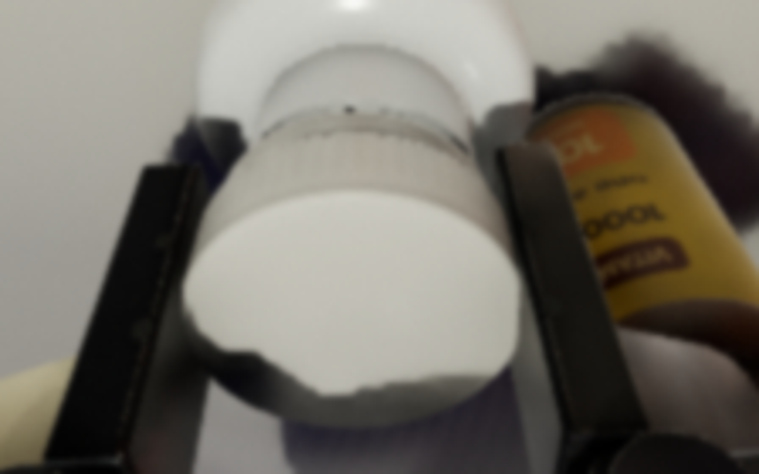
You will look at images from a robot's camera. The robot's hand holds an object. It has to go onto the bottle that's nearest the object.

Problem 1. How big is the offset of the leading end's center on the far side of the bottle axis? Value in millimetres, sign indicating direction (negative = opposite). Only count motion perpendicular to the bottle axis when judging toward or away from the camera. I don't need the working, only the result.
3
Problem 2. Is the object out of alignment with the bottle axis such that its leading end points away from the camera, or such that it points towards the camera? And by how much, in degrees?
towards, 0.9°
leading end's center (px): (355, 224)
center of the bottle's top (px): (360, 199)
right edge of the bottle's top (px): (480, 204)
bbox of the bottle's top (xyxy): [241, 99, 480, 284]
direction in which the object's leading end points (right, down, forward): [-0.02, -0.52, 0.85]
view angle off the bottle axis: 40.0°
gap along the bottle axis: 1 mm
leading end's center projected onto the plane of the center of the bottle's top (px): (355, 217)
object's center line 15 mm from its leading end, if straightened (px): (351, 313)
